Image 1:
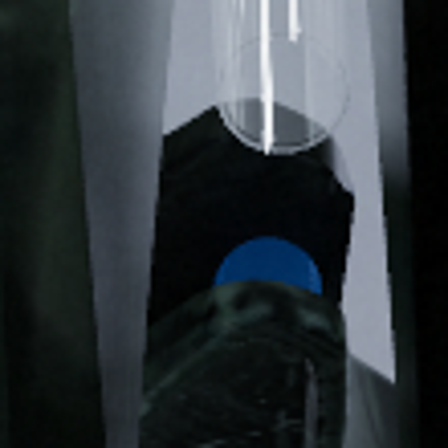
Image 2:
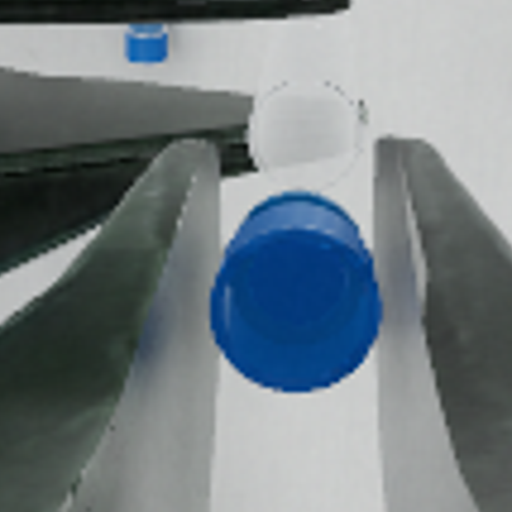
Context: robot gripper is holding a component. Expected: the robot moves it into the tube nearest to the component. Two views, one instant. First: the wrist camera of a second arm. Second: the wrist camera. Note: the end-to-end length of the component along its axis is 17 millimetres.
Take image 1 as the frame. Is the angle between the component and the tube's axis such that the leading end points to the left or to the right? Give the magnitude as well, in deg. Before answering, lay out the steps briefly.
Leading end at [266, 282]
10 mm back along its center line: [269, 331]
If it were straight, that would be at [269, 331]
The difference has a component of 0.0 px to the right
At about 9.57 px/mm, that's 0.0 / 9.57 = 0.0 mm
Its back end leans asin(0.0 / 10) = 0° that way
Answer: 0 deg

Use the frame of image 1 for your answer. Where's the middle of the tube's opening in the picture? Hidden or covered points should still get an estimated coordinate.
[282, 91]

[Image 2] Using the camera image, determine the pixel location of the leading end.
[298, 248]

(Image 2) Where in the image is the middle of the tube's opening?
[305, 136]

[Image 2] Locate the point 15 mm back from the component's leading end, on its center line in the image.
[295, 304]

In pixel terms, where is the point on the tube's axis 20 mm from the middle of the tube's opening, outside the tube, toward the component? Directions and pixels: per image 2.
[303, 183]

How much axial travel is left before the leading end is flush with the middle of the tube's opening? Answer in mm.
33.3 mm

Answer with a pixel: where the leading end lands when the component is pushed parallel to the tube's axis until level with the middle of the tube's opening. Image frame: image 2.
[303, 159]

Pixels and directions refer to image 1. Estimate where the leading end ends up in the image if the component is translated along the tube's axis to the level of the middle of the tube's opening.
[256, 94]
